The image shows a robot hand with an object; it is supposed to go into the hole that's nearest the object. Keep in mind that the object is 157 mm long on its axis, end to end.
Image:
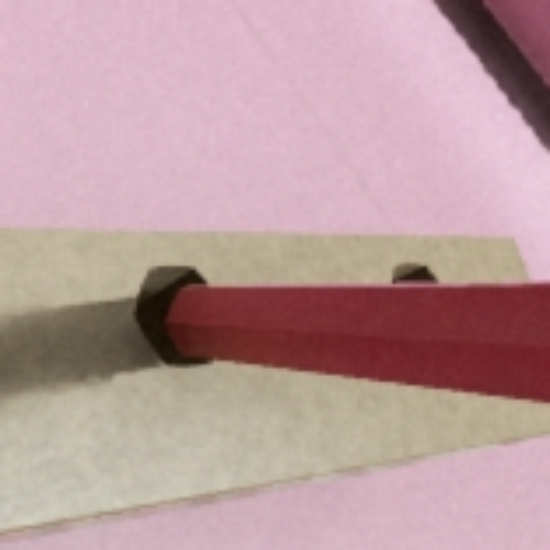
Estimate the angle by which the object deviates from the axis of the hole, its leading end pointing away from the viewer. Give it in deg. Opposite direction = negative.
7

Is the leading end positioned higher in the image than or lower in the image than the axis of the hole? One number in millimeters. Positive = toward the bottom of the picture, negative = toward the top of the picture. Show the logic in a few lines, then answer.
Leading end at (197,320), hole at (181,314)
Gap along the axis ≈ 2.9 mm
Pushed straight in, it lands at (184,327)
Its miss has a component of 13.3 px toward the bottom of the picture
Scale that way ≈ 8.78 px/mm
Offset = 13.3 / 8.78 = 1.5 mm
Answer: 1.5

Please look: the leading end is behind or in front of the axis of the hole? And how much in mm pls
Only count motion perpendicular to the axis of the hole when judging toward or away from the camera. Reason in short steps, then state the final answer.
Leading end at (197,320), hole at (181,314)
Gap along the axis ≈ 2.9 mm
Pushed straight in, it lands at (184,327)
Its miss has a component of 3.3 px toward the viewer
Scale that way ≈ 7.0 px/mm
Offset = 3.3 / 7.0 = 0.5 mm
Answer: 0.5 mm in front

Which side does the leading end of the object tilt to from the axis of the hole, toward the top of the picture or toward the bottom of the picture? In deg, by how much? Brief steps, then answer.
Leading end at (197,320)
30 mm back along its center line: (396,331)
If it were straight, that would be at (377,220)
The difference has a component of 104.4 px toward the bottom of the picture
At about 12.44 px/mm, that's 104.4 / 12.44 = 8.4 mm
Its tail end leans asin(8.4 / 30) = 16° that way, so its leading end points toward the top of the picture
Answer: 16 degrees up

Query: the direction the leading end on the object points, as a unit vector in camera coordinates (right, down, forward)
[-0.50, 0.18, 0.85]
